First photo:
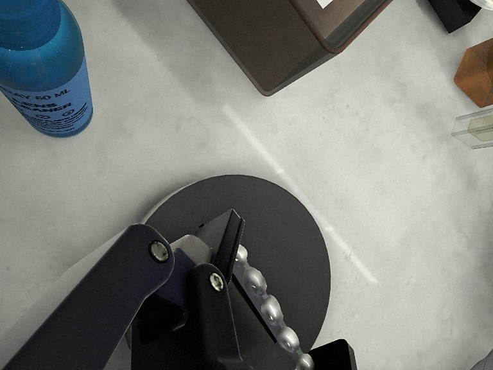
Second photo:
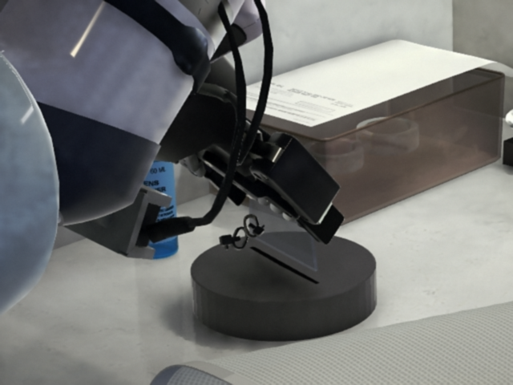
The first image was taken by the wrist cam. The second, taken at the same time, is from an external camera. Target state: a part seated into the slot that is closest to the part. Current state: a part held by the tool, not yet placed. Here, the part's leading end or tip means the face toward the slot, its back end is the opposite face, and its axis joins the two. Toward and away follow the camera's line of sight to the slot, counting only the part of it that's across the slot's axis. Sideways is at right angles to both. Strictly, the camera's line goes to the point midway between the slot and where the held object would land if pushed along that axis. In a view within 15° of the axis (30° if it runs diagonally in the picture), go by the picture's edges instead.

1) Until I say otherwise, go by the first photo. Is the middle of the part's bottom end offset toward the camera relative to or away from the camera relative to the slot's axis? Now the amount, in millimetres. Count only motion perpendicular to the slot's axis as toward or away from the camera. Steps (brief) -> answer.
The first photo: leading end at (245, 287), slot at (239, 285)
The second photo: leading end at (282, 253), slot at (283, 264)
Let g be the gap along the axis, d the offset away from the first photo's camera, and s the offset downward in the first photo
s ≈ -0.4 mm
In the first photo it looks 3.0 mm out along the axis: 0.42 g + 0.91 d = 3.0
In the second photo it looks 7.5 mm out along the axis: 0.92 g - 0.2 d - 0.32 s = 7.5
Solving: g = 7.9 mm, d = -0.4 mm
So: Toward, 0.4 mm
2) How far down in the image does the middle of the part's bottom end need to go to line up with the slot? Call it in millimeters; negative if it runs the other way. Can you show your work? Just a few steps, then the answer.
Leading end at (245, 287), slot at (239, 285)
Gap along the axis ≈ 7.9 mm
Pushed straight in, it lands at (239, 284)
Its miss has a component of 0.8 px up in the image
Scale that way ≈ 1.98 px/mm
Offset = 0.8 / 1.98 = 0.4 mm
So: 0.4
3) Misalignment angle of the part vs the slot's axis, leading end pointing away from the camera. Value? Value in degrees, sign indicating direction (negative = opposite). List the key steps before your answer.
Leading end at (245, 287)
30 mm back along its center line: (269, 307)
If it were straight, that would be at (273, 303)
The difference has a component of 1.3 px toward the camera
At about 2.11 px/mm, that's 1.3 / 2.11 = 0.6 mm
Its back end leans asin(0.6 / 30) = 1° that way, so its leading end points away from the camera
So: 1
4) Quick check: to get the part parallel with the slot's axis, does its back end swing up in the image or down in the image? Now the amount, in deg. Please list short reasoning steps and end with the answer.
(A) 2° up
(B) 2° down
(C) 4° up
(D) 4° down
Leading end at (245, 287)
30 mm back along its center line: (269, 307)
If it were straight, that would be at (273, 303)
The difference has a component of 5.1 px down in the image
At about 2.5 px/mm, that's 5.1 / 2.5 = 2.0 mm
Its back end leans asin(2.0 / 30) = 4° that way, so its leading end points up in the image
So: C
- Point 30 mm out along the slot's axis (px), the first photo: (264, 299)
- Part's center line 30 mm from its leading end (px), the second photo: (278, 209)
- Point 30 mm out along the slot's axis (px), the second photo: (281, 220)
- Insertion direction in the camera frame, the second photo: [0.04, 0.94, 0.34]
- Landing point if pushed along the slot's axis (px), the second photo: (283, 264)
